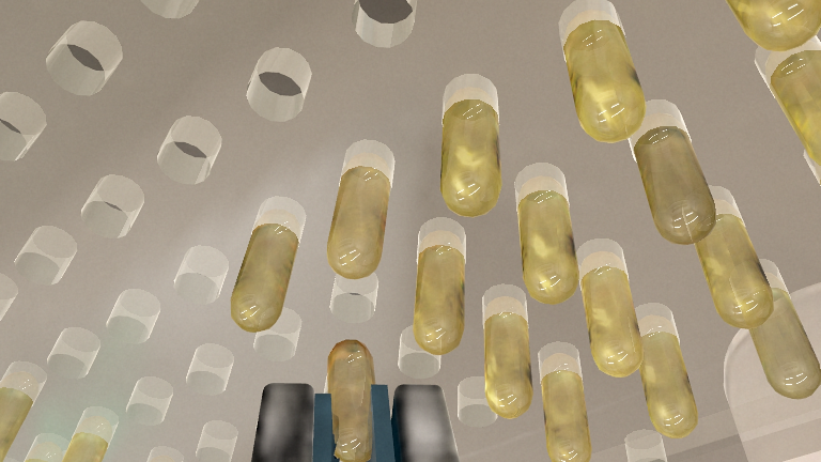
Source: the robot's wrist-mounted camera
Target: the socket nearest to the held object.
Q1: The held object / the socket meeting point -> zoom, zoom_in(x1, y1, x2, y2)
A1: zoom_in(210, 232, 440, 462)
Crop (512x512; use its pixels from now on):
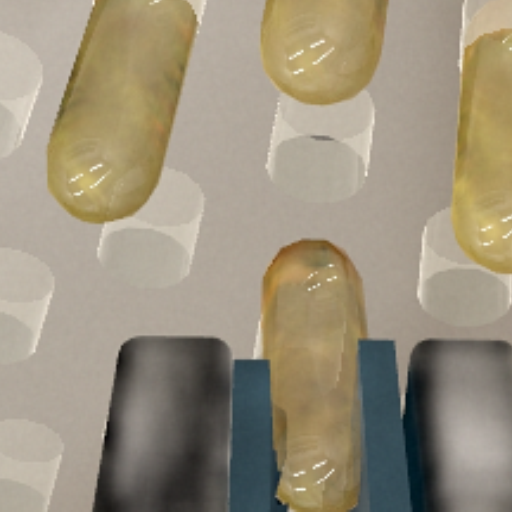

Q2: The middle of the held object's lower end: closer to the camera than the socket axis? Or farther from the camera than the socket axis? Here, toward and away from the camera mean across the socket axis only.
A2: Farther

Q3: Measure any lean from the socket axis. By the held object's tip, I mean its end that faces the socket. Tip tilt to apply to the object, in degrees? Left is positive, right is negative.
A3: -8.0°

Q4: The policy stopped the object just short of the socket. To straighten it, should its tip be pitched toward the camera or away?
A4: Its tip should be pitched toward the camera.

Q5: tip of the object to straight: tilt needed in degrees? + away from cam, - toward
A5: -11.5°

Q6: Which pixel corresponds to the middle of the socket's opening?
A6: [316, 169]

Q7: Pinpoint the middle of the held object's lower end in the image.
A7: [309, 256]

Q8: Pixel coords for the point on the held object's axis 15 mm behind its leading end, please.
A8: [321, 438]

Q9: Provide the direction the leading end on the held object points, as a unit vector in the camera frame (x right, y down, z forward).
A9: [-0.11, -0.52, 0.85]

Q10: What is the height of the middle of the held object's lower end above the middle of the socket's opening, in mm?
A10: 5.2 mm

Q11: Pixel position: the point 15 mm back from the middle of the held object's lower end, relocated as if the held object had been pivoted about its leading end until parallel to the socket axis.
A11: [276, 470]

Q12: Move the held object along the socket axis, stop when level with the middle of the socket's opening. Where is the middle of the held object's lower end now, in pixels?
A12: [319, 191]
